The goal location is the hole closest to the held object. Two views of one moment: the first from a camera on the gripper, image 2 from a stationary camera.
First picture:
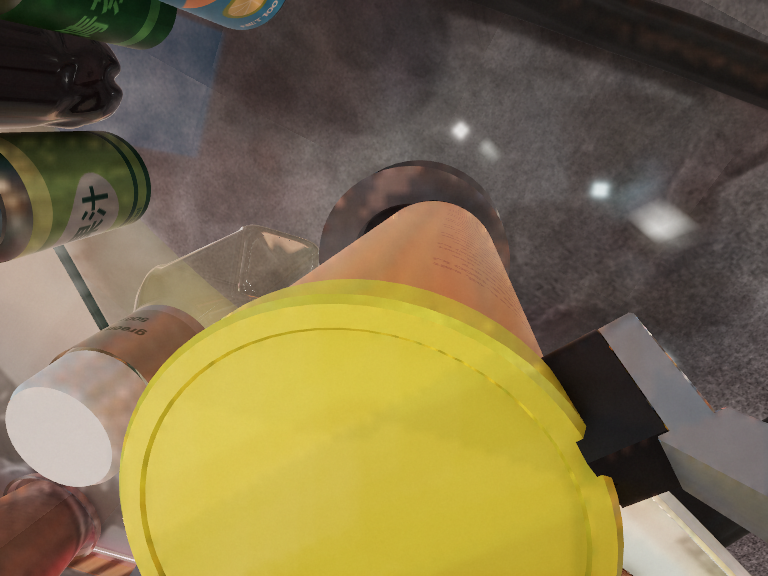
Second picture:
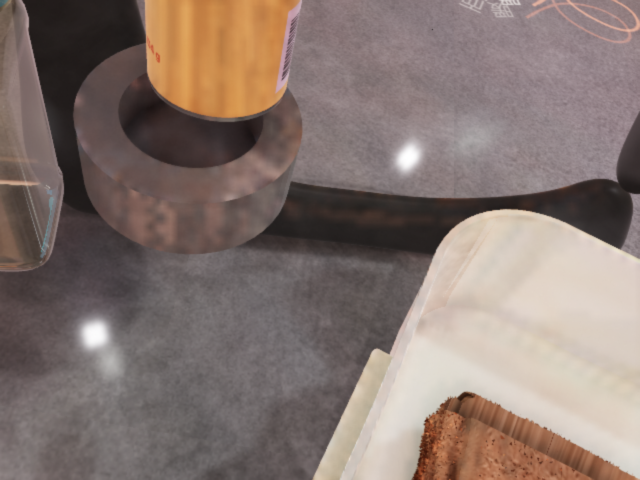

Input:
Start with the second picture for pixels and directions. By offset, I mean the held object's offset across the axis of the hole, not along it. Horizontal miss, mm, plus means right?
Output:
11.3 mm
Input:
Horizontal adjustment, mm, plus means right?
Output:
-11.3 mm
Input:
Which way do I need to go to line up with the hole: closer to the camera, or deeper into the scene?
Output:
Closer to the camera.
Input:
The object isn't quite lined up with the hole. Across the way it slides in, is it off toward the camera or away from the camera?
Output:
away
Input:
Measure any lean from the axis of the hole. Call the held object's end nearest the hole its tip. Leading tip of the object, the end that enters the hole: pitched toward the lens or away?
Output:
Toward the lens
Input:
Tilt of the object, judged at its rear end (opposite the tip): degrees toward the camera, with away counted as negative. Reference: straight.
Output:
-5°
